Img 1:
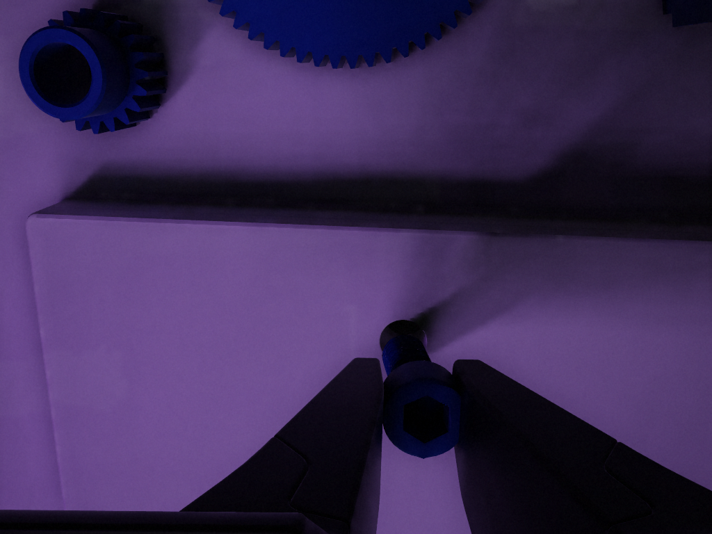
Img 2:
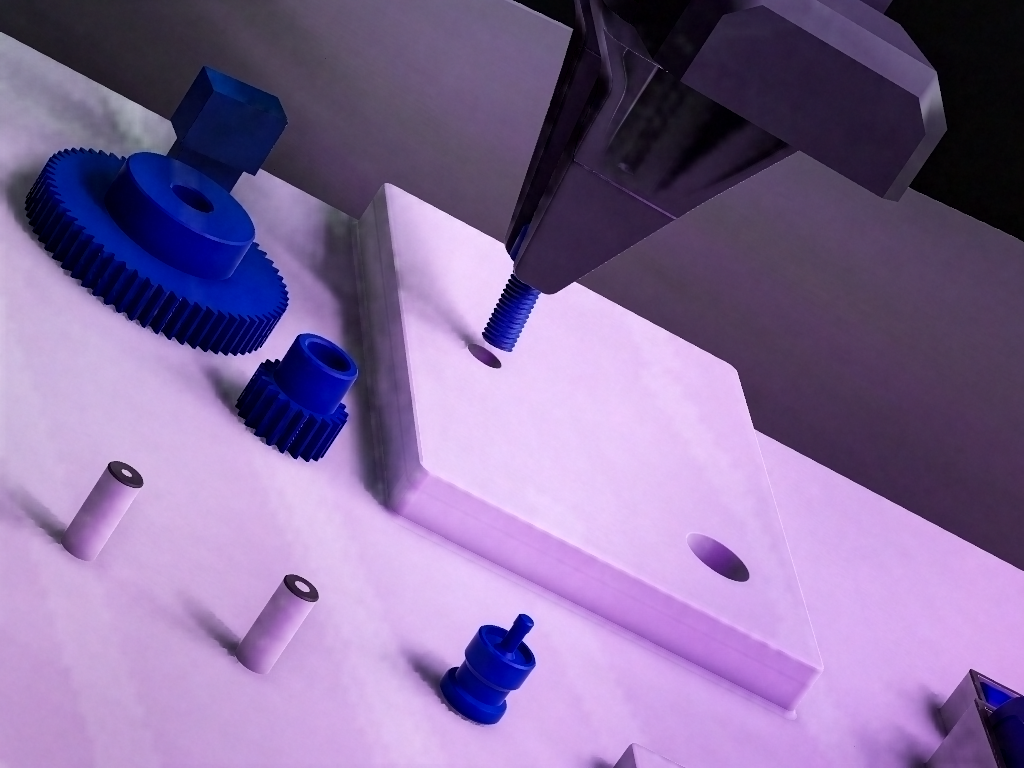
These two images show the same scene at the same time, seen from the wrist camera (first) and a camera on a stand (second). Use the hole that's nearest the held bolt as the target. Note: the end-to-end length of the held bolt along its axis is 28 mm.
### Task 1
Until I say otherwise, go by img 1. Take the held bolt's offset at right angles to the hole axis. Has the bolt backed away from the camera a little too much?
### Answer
Yes

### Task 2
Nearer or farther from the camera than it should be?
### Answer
farther

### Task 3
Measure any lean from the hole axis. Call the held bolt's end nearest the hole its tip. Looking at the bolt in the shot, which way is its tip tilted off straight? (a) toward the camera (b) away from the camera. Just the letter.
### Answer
b

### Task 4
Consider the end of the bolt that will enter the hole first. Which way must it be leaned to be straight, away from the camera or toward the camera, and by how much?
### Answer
Toward the camera, 5.5°

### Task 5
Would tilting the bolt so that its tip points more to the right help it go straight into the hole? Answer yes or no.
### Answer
yes

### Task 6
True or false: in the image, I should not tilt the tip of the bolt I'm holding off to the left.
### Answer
True

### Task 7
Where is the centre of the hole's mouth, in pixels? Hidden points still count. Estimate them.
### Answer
[403, 342]

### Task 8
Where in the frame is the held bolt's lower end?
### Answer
[403, 354]

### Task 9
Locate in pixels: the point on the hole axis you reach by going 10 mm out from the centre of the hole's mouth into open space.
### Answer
[402, 364]

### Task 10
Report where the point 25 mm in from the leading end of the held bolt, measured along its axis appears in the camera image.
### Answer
[416, 410]

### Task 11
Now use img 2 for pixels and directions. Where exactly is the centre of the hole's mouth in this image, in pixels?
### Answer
[484, 355]

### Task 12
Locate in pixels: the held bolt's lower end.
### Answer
[496, 343]

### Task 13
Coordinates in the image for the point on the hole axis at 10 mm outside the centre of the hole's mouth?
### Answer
[507, 322]

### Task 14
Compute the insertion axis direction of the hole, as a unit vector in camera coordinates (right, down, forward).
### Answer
[-0.53, 0.77, 0.35]

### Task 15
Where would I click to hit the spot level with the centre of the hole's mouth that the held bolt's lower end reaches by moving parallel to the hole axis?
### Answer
[487, 356]

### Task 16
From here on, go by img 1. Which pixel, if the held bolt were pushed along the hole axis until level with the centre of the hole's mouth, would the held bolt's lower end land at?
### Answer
[404, 345]
